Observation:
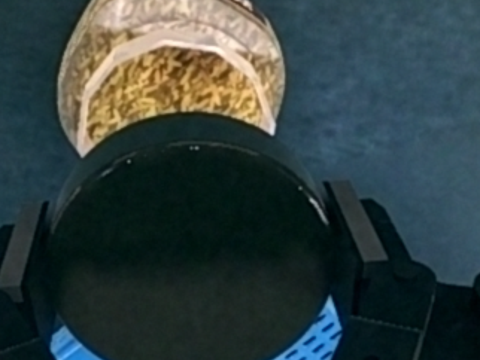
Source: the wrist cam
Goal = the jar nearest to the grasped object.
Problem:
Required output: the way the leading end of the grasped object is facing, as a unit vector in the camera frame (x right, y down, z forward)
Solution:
[0.04, -0.47, 0.88]
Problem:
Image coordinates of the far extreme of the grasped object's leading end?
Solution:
(199, 339)
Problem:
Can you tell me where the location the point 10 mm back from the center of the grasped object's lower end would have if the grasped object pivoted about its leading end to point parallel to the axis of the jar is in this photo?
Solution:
(191, 258)
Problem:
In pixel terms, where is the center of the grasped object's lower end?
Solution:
(188, 235)
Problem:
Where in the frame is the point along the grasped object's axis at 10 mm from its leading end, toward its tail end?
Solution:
(190, 258)
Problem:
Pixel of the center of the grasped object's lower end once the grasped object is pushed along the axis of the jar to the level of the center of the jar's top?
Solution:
(180, 159)
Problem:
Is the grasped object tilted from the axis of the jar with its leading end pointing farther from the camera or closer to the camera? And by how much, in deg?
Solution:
1 deg closer
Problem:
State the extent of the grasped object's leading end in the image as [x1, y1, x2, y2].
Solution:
[54, 109, 321, 340]
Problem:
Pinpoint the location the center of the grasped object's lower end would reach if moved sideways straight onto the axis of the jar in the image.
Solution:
(183, 208)
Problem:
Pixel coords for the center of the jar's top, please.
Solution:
(176, 136)
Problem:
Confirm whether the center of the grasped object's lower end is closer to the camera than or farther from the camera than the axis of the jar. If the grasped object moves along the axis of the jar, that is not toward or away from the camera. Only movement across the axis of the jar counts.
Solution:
Farther
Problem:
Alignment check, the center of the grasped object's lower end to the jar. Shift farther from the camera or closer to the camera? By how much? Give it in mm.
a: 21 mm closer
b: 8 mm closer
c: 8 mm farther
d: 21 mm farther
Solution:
b
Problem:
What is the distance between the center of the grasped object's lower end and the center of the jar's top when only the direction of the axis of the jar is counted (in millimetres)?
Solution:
44
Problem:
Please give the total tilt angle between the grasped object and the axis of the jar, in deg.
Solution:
1
